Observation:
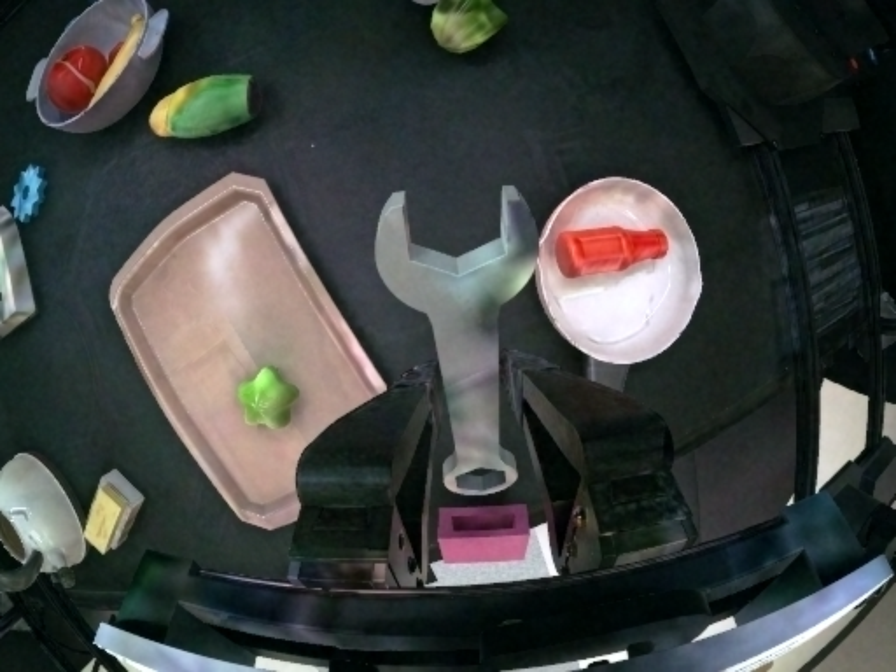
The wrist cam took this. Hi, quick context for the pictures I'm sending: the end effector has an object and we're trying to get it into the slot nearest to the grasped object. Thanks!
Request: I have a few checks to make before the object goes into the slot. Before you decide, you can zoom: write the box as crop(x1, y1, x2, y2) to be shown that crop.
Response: crop(310, 220, 670, 580)
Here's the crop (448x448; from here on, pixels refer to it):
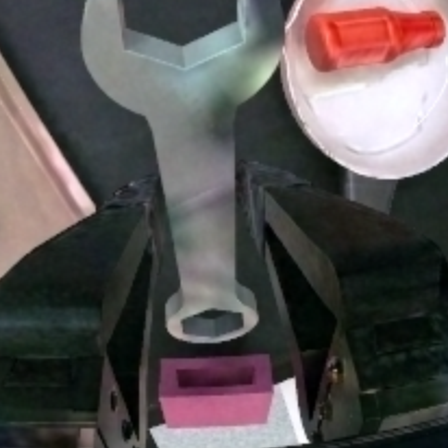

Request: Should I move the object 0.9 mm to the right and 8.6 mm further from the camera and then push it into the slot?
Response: Not yet. That move goes the wrong way. Swing the object's back end 6° further from the camera, pivoting on its leading end. Twist it 3° clockwise, as seen from its back end. Move the object 0.9 mm to the right and 8.6 mm nearer to the camera. Then slide it straight in.

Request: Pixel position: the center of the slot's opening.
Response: (216, 377)

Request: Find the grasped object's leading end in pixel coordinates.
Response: (213, 332)

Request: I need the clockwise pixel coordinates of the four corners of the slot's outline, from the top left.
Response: (176, 369), (254, 365), (256, 384), (176, 388)

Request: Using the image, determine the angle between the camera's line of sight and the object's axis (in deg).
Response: 24

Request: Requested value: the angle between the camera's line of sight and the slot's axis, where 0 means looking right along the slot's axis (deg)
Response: 25

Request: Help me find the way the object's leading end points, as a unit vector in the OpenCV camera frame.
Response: [0.10, 0.72, 0.69]

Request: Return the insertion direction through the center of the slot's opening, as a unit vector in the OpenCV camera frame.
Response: [0.07, 0.79, 0.61]

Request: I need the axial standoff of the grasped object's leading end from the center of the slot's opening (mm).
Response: 27.7

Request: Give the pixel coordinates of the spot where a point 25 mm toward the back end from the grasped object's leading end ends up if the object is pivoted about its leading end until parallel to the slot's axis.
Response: (212, 301)

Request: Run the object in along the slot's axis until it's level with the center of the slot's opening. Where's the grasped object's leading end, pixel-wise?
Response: (213, 361)
